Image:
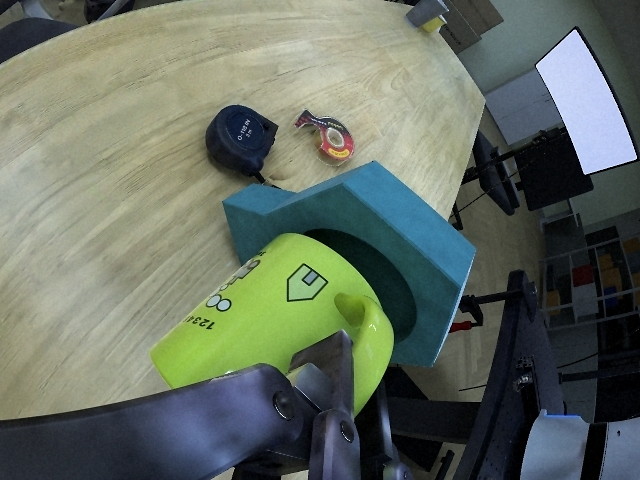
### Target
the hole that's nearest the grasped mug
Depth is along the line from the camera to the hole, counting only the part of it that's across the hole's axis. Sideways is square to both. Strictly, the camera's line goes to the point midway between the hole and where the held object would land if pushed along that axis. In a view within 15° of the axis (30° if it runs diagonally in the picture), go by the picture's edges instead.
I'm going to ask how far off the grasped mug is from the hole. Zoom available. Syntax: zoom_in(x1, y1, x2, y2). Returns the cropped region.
zoom_in(200, 150, 510, 460)
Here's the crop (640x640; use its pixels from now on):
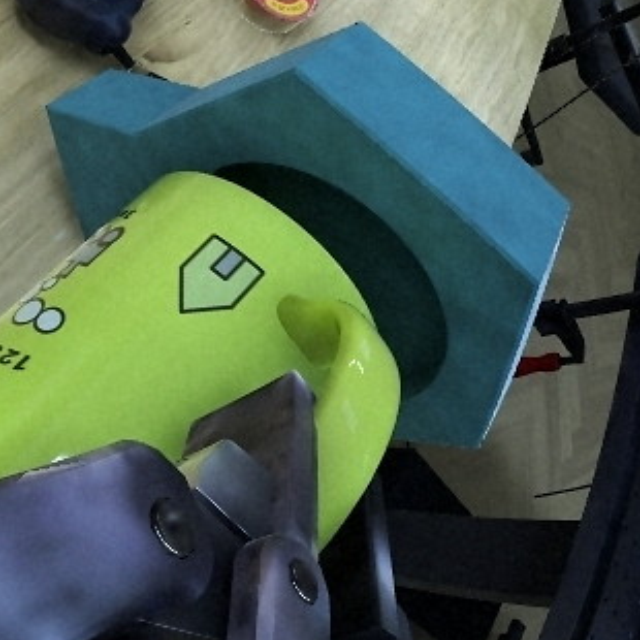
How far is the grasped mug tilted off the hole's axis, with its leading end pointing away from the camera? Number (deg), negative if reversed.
-7.6
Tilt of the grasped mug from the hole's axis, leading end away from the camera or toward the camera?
toward
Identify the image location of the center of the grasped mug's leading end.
(256, 287)
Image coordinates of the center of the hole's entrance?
(303, 297)
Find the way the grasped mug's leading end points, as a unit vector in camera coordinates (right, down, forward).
[0.62, -0.59, 0.52]
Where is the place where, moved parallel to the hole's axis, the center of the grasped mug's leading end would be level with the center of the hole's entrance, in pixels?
(267, 276)
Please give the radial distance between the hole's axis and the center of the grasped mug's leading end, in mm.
12.6 mm
